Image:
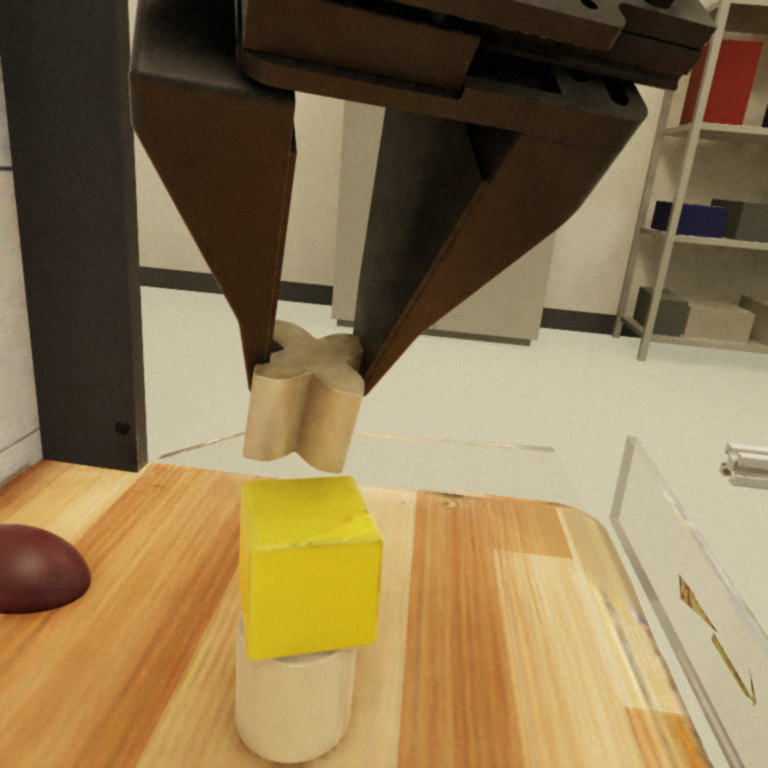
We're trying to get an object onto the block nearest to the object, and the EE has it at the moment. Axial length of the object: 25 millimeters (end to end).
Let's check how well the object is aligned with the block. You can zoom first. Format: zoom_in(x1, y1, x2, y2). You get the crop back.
zoom_in(140, 230, 480, 570)
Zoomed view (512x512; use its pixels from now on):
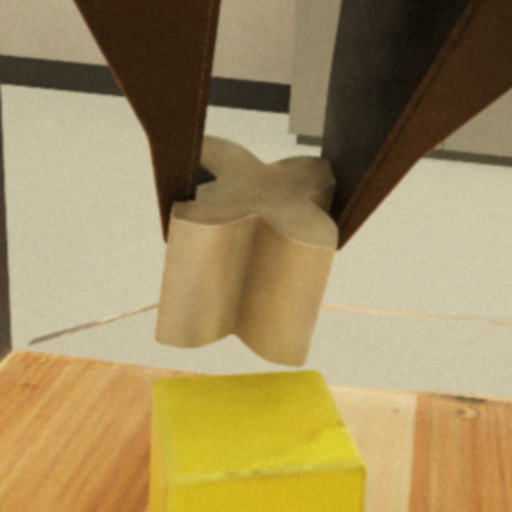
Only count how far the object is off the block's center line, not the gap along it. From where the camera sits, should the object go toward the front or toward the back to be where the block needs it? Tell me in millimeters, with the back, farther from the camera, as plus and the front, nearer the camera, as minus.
-19.8 mm
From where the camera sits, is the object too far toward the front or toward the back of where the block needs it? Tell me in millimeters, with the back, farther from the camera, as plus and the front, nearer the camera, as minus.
+19.8 mm
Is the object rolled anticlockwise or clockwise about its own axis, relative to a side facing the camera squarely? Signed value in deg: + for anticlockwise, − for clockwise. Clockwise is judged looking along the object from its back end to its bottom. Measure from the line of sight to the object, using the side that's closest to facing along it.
1
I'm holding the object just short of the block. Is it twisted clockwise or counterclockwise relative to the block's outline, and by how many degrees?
Clockwise, 13 degrees.
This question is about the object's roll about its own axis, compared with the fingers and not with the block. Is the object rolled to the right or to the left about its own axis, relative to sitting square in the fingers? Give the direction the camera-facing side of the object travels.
left
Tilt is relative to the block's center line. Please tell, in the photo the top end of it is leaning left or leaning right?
right
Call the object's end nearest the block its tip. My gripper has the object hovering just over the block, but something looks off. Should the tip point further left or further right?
Further right.
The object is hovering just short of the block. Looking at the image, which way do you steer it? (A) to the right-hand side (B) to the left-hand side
A
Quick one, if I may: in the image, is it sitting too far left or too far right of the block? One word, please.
left
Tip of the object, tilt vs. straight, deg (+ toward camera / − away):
-18°
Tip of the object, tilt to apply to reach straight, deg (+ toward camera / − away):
18°
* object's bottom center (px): [238, 306]
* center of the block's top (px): [253, 417]
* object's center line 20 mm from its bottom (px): [257, 212]
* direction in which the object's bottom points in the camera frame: [-0.23, 0.78, 0.58]
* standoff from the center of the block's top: 9.2 mm
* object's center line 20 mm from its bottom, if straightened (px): [243, 193]
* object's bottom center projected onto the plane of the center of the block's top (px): [235, 356]
